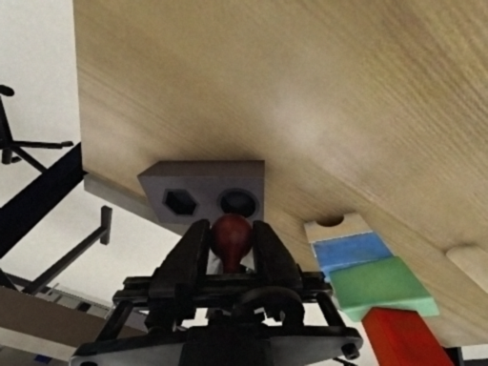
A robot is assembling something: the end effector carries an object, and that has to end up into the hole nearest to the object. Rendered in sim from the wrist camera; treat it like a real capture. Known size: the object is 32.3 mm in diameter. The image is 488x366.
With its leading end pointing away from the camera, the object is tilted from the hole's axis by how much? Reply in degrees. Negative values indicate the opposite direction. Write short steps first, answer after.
Leading end at [231, 228]
30 mm back along its center line: [231, 261]
If it were straight, that would be at [222, 266]
The difference has a component of 5.3 px towards the camera
At about 0.9 px/mm, that's 5.3 / 0.9 = 5.9 mm
Its rear end leans asin(5.9 / 30) = 11° that way, so its leading end points away from the camera
Answer: 11

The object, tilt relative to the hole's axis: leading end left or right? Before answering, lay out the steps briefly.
Leading end at [231, 228]
30 mm back along its center line: [231, 261]
If it were straight, that would be at [222, 266]
The difference has a component of 7.6 px right
At about 1.66 px/mm, that's 7.6 / 1.66 = 4.6 mm
Its rear end leans asin(4.6 / 30) = 9° that way, so its leading end points left
Answer: Left

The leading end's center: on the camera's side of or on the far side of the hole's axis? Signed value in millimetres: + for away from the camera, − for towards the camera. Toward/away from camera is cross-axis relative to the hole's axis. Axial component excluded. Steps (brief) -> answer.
Leading end at [231, 228], hole at [237, 205]
Gap along the axis ≈ 29.9 mm
Pushed straight in, it lands at [237, 203]
Its miss has a component of 2.4 px towards the camera
Scale that way ≈ 0.79 px/mm
Offset = 2.4 / 0.79 = 3.0 mm
Answer: -3.0
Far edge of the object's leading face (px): [228, 242]
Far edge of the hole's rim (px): [234, 218]
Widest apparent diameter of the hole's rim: 36 px
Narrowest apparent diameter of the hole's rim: 27 px
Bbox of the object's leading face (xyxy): [212, 212, 250, 242]
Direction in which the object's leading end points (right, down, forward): [-0.07, -0.38, 0.92]
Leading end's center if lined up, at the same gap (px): [231, 230]
